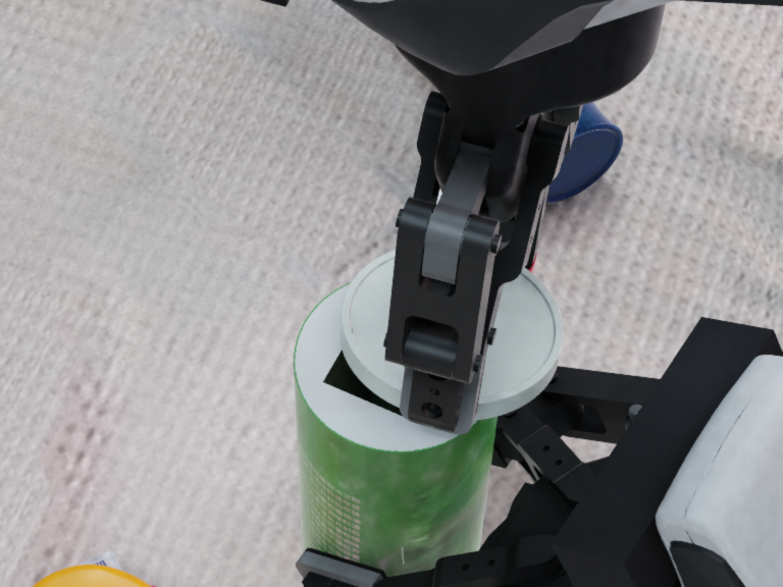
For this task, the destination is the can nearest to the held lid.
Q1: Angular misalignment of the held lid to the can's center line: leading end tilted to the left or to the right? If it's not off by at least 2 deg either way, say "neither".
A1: Left
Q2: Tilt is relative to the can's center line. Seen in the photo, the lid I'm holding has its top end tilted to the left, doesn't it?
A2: No
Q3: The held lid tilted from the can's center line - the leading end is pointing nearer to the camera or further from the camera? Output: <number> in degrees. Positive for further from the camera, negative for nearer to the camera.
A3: -11
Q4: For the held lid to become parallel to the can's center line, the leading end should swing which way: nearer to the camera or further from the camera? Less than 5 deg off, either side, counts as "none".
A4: Further
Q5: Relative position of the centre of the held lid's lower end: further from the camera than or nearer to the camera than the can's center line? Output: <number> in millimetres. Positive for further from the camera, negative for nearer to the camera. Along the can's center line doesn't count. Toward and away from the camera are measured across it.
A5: 4.5
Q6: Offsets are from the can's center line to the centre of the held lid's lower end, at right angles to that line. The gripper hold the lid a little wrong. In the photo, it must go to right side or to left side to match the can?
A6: Left side
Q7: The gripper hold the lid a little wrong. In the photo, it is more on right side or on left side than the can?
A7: Right side
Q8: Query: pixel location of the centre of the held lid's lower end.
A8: (449, 337)
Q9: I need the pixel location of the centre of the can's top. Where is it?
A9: (398, 359)
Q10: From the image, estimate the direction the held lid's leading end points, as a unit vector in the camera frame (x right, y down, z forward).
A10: [-0.09, 0.70, 0.71]
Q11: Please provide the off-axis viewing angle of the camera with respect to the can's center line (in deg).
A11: 32 deg
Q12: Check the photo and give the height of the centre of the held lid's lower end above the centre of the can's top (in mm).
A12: 8.1 mm
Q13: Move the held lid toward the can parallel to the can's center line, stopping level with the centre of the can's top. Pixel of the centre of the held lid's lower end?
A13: (448, 351)
